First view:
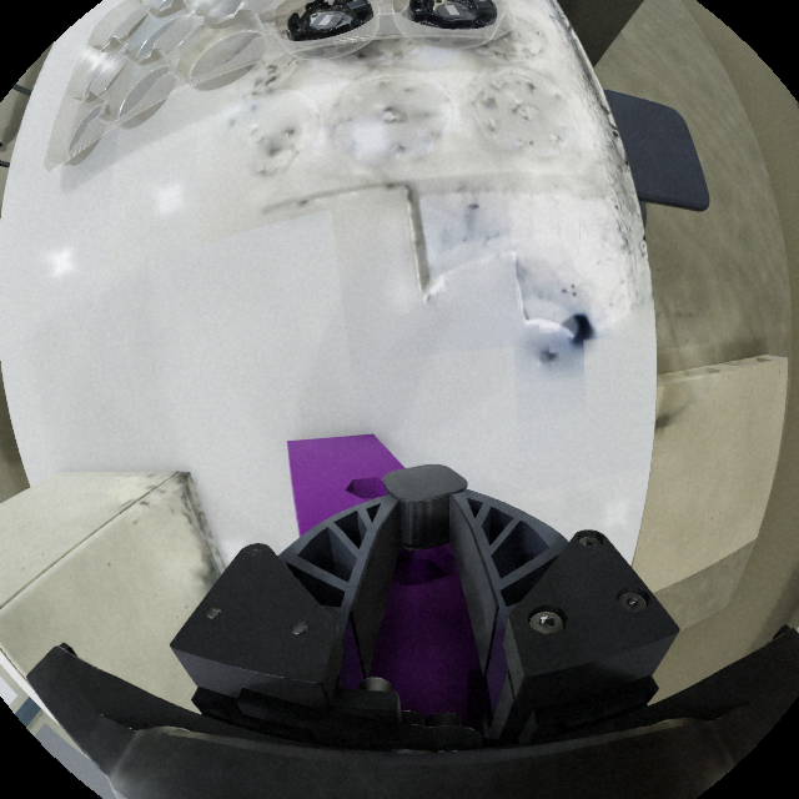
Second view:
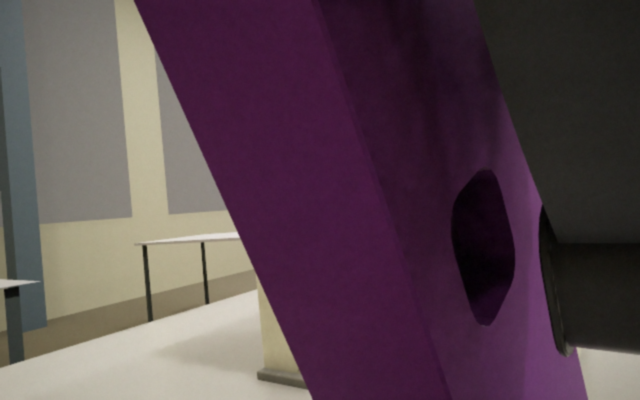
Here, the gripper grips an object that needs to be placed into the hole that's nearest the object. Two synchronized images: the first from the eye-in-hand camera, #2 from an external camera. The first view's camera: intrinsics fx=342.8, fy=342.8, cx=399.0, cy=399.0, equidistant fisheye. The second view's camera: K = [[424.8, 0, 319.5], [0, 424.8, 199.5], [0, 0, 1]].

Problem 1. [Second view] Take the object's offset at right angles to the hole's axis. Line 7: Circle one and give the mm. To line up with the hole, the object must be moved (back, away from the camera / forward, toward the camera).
Back, away from the camera, 2.6 mm
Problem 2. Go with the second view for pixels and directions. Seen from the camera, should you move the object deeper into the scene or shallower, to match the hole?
Deeper
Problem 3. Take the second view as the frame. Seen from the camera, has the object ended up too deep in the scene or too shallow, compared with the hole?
Too shallow
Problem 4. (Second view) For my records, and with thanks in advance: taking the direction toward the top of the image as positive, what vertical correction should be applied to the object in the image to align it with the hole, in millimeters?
+3.1 mm
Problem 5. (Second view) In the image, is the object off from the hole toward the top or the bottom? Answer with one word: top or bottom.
bottom
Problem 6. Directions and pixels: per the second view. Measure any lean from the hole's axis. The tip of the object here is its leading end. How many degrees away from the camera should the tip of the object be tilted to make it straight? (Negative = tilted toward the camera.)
4.2°
